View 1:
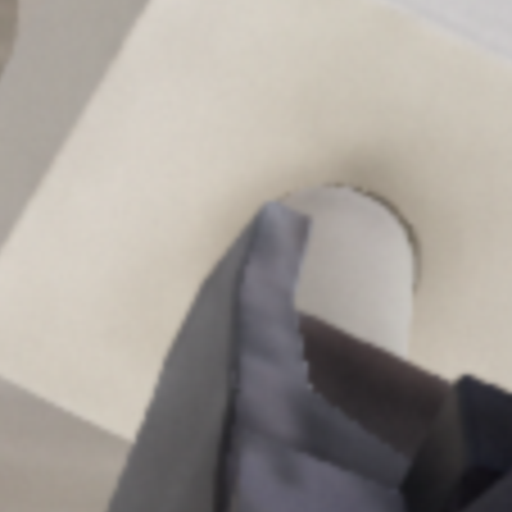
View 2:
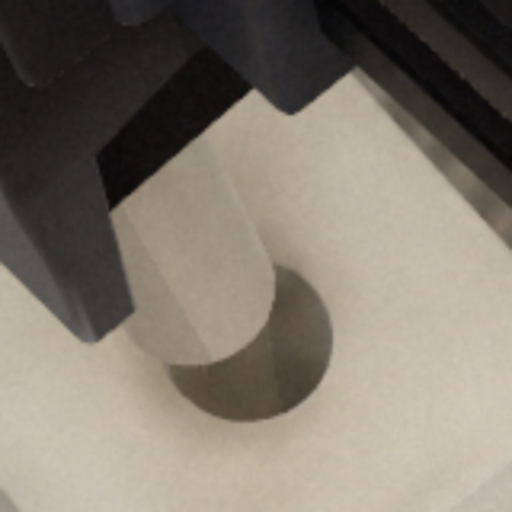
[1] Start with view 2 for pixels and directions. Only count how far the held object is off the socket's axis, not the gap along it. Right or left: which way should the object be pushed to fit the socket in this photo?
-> It should be pushed to the right.
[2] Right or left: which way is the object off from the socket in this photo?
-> It's off to the left.
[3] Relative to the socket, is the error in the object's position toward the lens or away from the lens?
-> Away from the lens
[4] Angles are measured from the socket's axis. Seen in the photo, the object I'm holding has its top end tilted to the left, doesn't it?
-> Yes
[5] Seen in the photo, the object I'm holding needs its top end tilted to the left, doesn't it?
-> No
